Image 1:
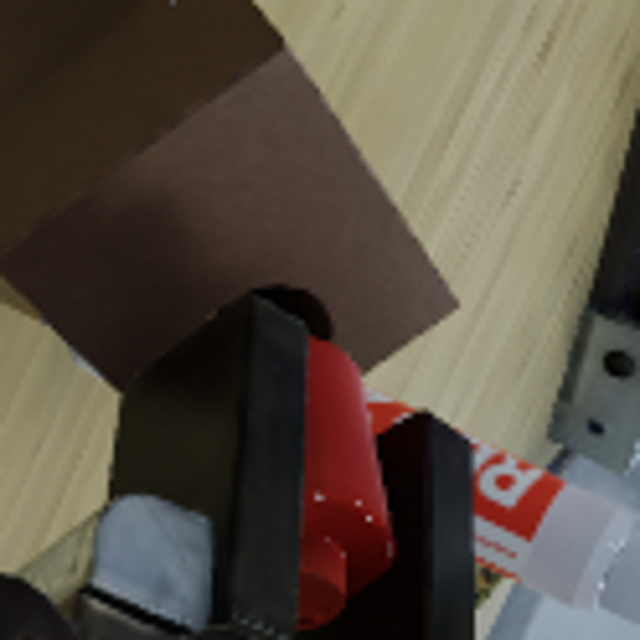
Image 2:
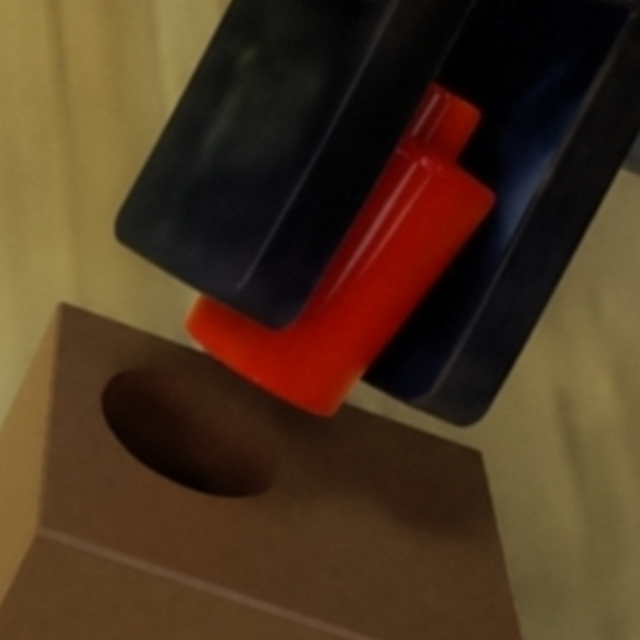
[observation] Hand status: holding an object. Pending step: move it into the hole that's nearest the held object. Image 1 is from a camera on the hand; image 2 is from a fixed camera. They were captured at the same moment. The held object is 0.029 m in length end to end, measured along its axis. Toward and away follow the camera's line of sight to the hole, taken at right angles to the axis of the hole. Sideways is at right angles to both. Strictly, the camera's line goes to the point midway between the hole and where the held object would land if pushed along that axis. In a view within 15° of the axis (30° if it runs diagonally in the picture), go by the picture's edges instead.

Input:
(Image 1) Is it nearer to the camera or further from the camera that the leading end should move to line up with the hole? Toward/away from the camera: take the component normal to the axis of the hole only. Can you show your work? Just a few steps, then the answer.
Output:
Image 1: leading end at (289, 388), hole at (258, 352)
Image 2: leading end at (256, 370), hole at (190, 431)
Let g be the gap along the axis, d the offset away from image 1's camera, and s the offset to the right in image 1
s ≈ 0.8 mm
In image 1 it looks 4.9 mm out along the axis: 0.72 g + 0.69 d = 4.9
In image 2 it looks 2.6 mm across the axis (right is positive): -0.99 d + 0.16 s = 2.6
Solving: g = 9.2 mm, d = -2.5 mm
=> further
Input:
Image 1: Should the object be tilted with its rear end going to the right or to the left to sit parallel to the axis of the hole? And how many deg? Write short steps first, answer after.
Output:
Leading end at (289, 388)
20 mm back along its center line: (296, 533)
If it were straight, that would be at (369, 520)
The difference has a component of 68.9 px to the left
At about 10.44 px/mm, that's 68.9 / 10.44 = 6.6 mm
Its rear end leans asin(6.6 / 20) = 19° that way, so its leading end points to the right
=> right, 19°
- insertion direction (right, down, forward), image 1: [-0.39, -0.65, 0.66]
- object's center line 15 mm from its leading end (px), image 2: (350, 224)
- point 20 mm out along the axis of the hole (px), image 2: (285, 255)
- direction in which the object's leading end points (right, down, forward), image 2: [-0.49, 0.82, 0.28]
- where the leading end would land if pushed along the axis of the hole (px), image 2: (214, 446)
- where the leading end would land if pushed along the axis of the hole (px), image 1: (257, 334)
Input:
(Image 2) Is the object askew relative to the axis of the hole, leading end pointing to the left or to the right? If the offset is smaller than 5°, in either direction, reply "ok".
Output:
ok
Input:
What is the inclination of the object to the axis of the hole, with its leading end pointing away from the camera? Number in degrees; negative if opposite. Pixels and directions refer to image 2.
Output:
-20
